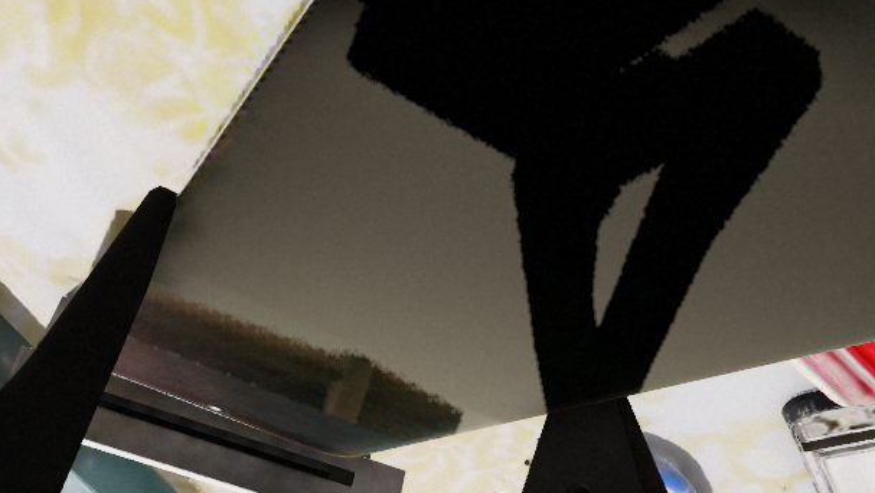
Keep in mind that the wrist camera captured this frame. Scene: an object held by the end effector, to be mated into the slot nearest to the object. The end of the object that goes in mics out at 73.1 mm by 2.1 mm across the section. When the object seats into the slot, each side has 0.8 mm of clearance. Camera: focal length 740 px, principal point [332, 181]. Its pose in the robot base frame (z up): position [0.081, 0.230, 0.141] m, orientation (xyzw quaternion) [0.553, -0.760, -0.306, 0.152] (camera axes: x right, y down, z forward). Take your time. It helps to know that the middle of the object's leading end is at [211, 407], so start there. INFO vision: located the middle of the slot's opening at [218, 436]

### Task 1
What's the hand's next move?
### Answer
Tilt the object's back end 8 deg to the left and 4 deg toward the bottom of the picture, pivoting on its leading end. Shift the object 3.4 mm to the right and 6.4 mm toward the bottom of the picture. Then guide it straight in.
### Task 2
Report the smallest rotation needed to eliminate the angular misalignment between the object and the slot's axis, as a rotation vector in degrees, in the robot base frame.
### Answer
[-7, -3, 6]
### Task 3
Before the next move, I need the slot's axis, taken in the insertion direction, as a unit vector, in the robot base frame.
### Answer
[-0.66, 0.62, -0.42]
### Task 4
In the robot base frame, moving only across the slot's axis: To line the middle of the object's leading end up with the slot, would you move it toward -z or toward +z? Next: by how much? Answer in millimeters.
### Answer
+z, 4.8 mm
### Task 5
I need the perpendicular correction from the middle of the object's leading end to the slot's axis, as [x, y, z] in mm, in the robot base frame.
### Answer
[-5.1, -2.2, 4.8]
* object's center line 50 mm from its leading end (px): [291, 365]
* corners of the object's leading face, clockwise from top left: [93, 356], [321, 445], [319, 453], [89, 365]
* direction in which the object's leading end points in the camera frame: [-0.44, 0.40, 0.80]
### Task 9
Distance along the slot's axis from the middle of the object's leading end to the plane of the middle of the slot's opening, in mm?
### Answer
Hard to tell from nearly end-on: probably 0 to 14 mm. A look from the side would help.
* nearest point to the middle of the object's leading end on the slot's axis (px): [223, 435]
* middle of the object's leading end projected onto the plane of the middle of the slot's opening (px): [206, 409]
